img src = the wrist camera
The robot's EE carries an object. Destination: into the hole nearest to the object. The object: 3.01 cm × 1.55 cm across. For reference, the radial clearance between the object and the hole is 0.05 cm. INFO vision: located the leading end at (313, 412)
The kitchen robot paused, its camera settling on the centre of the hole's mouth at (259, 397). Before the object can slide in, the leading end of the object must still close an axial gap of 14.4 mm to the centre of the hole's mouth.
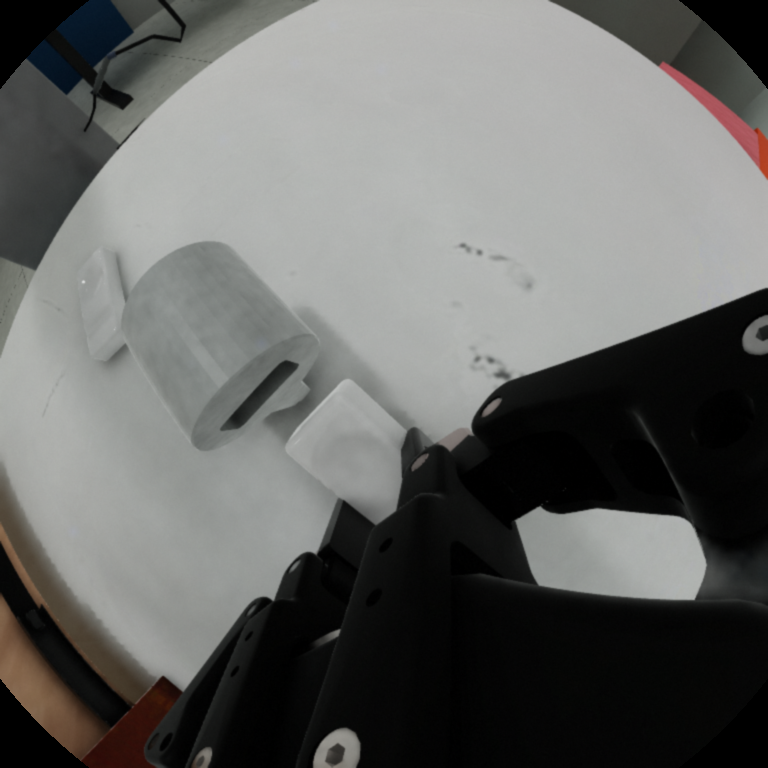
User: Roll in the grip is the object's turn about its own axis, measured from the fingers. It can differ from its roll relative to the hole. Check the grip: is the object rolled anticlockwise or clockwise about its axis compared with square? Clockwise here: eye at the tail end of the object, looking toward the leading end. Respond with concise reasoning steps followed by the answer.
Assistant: Across its leading end, its midline runs from (288, 438) to (342, 382)
Square in the fingers, that would run from (285, 442) to (344, 379)
So it's rolled about 12° anticlockwise
So: anticlockwise

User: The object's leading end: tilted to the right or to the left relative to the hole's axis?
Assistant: left

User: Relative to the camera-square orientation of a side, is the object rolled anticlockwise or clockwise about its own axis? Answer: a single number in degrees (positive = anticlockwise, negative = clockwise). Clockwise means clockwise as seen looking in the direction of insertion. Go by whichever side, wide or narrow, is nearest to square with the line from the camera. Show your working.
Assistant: Across its leading end, its midline runs from (288, 438) to (342, 382)
Square to the camera, that would run from (283, 445) to (343, 378)
So it's rolled about 31° anticlockwise
So: 31

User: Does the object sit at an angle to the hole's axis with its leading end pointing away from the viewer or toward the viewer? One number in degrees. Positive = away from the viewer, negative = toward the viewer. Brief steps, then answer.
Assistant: If it were straight, the object would be seen about 81° from end-on
It's seen about 93° from end-on
Its tail end leans 93 - 81 = 12° away from the viewer, so its leading end points toward the viewer
So: -12

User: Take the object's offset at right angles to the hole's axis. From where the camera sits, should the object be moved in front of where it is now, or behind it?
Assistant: in front

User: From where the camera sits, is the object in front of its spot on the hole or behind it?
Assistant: behind

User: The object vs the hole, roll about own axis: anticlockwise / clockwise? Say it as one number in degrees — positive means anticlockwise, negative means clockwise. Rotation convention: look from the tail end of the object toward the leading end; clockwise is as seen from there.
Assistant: 19
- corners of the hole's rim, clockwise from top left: (284, 358), (301, 364), (240, 428), (216, 432)
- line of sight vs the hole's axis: 73 deg
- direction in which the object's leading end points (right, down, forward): [-0.72, -0.68, -0.14]
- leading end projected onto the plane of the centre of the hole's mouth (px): (284, 379)
